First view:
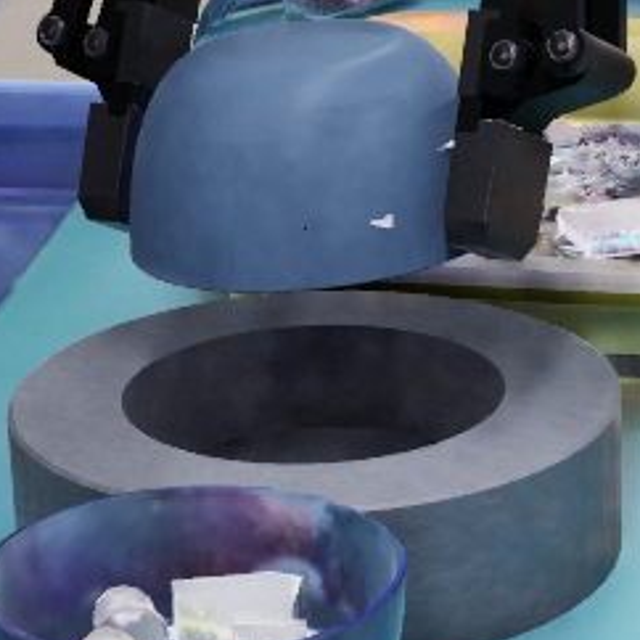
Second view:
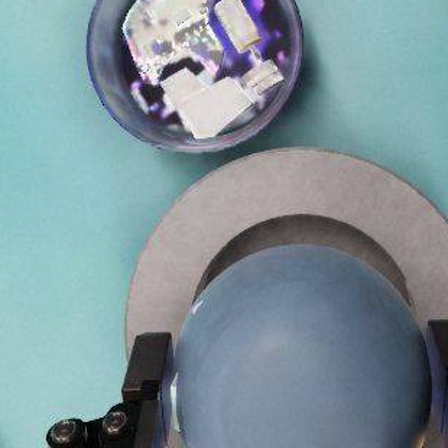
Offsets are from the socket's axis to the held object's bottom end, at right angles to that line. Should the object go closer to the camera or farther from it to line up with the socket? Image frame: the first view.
Closer
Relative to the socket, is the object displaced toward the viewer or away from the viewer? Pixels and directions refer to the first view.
Away from the viewer
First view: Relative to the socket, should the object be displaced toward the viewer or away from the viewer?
Toward the viewer
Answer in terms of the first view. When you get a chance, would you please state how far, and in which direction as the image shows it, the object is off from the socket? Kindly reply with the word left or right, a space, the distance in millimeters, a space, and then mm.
right 2 mm
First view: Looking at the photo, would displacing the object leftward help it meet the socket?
Yes
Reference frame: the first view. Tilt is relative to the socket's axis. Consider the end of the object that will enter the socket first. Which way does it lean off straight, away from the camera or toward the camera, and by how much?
Toward the camera, 2°
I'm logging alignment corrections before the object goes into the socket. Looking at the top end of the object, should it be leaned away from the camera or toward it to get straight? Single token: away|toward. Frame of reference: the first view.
toward
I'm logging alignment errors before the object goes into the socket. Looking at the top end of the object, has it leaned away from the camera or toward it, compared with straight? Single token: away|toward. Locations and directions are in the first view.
away
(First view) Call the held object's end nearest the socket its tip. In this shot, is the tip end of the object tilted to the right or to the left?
It's tilted to the right.
